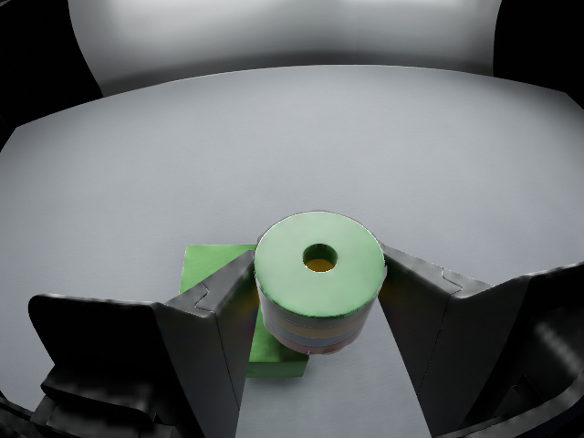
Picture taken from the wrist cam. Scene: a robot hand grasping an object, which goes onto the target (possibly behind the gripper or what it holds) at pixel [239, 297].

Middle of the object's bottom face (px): [314, 305]
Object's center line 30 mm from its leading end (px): [319, 262]
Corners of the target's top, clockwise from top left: [184, 245], [301, 241], [310, 359], [170, 358]
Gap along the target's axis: 14 mm
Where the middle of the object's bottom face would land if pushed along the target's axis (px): [312, 315]
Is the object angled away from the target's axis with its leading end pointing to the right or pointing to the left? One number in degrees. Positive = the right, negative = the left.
0
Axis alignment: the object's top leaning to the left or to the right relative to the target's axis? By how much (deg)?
0°
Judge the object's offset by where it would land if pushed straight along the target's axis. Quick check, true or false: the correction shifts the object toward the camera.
False
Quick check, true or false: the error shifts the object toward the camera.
True
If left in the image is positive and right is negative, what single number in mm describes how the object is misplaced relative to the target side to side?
-32 mm
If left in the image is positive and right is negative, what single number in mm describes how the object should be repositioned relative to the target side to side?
+32 mm
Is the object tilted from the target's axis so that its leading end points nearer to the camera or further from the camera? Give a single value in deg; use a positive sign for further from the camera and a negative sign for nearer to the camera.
-7
